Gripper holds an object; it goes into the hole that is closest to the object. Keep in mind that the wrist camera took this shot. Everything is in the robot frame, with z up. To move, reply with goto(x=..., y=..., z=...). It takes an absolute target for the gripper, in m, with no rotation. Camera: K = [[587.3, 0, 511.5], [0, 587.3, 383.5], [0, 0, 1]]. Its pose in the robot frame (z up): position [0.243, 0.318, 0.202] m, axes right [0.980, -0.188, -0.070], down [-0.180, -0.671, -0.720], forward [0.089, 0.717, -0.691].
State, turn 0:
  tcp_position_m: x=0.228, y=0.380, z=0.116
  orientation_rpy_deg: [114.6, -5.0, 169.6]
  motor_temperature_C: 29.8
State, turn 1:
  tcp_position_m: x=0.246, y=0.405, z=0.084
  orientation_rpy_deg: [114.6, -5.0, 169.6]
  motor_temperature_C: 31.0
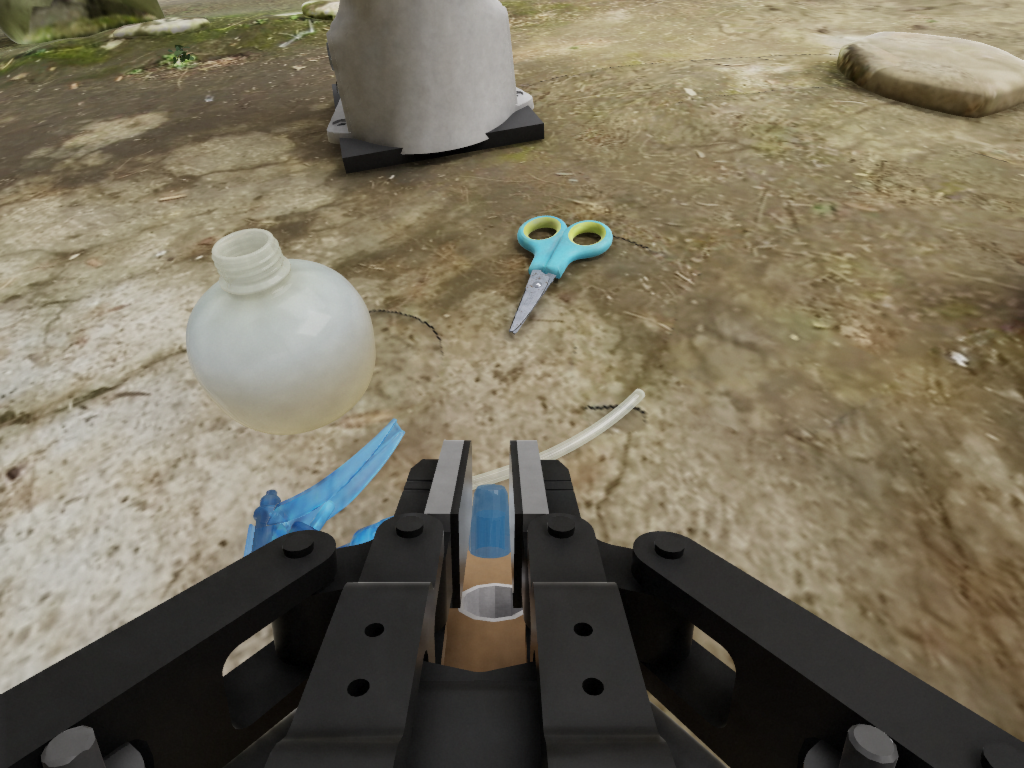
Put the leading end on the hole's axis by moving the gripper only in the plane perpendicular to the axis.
goto(x=0.247, y=0.405, z=0.084)

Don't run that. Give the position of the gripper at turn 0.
x=0.228, y=0.380, z=0.116

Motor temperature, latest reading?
31.0 C
